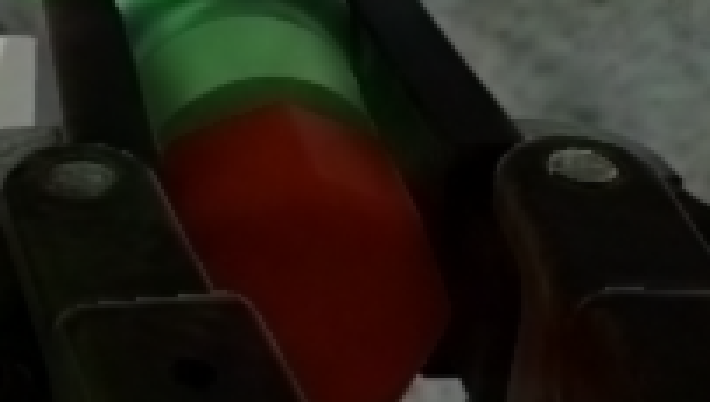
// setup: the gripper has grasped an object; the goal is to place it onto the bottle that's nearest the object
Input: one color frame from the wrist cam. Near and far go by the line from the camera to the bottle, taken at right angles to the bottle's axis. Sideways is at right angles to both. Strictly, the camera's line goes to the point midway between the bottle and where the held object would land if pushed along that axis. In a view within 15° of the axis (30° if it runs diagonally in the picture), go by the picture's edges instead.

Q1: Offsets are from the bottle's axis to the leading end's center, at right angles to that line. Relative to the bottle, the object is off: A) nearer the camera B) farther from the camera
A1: B
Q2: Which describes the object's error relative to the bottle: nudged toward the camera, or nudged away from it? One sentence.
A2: It's nudged away from the camera.
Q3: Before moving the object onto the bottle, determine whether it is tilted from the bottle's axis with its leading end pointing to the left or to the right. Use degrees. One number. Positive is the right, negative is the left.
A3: 0
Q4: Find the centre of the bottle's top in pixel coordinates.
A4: (261,189)
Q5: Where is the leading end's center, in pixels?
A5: (269,230)
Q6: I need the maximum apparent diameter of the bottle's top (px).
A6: 255 px
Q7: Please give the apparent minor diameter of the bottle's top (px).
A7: 216 px
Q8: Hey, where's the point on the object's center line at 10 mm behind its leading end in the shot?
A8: (294,297)
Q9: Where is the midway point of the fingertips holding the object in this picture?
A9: (212,68)
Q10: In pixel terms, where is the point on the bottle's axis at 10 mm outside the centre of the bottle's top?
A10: (286,253)
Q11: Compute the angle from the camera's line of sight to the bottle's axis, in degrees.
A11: 33°
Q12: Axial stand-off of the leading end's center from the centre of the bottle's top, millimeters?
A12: 2.8 mm
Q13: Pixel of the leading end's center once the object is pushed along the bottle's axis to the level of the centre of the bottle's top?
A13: (262,213)
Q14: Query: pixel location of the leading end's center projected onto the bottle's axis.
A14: (268,206)
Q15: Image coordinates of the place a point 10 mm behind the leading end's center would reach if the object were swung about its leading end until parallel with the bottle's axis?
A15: (294,298)
